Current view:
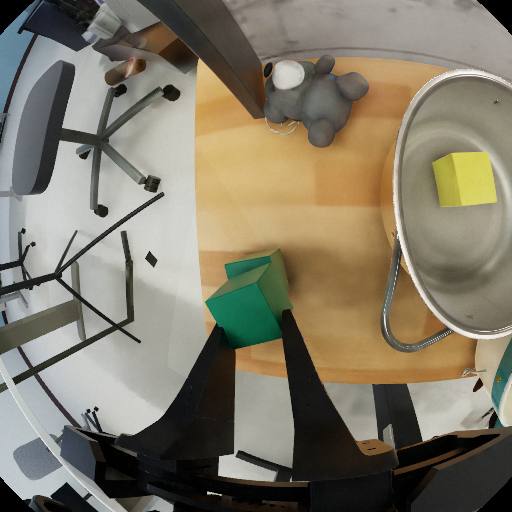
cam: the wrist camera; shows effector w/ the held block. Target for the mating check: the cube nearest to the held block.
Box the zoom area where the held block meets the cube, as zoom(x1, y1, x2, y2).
zoom(160, 210, 310, 360)
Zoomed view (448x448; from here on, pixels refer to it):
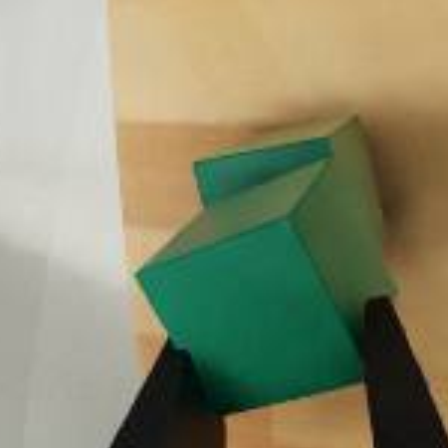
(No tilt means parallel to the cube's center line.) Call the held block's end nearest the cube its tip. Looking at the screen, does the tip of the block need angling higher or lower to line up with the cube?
Lower
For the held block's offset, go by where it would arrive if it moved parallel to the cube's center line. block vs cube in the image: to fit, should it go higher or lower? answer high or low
high
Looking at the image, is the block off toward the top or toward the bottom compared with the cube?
It's off toward the bottom of the image.
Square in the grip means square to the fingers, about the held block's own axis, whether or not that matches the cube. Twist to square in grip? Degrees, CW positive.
+11°
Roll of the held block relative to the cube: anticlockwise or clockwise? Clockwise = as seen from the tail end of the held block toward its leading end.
Anticlockwise
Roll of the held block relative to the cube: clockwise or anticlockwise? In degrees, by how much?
Anticlockwise, 12°
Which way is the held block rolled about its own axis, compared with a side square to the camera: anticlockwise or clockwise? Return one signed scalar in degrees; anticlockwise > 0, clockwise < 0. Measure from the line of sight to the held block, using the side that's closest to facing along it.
-34
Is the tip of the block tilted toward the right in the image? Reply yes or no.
no
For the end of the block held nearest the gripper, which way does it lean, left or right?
right
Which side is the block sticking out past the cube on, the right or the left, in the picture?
right
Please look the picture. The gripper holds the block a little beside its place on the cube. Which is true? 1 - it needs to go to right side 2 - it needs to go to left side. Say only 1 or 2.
2
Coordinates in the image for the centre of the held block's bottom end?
(299, 250)
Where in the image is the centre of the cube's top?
(273, 222)
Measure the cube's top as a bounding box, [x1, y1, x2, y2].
[189, 135, 360, 297]
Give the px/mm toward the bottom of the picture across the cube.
4.9
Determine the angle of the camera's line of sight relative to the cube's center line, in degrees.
26°
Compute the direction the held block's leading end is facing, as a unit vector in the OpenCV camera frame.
[0.28, -0.27, 0.92]
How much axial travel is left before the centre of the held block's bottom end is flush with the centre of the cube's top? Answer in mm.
4.2 mm
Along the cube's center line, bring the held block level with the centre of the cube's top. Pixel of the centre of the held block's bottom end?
(305, 243)
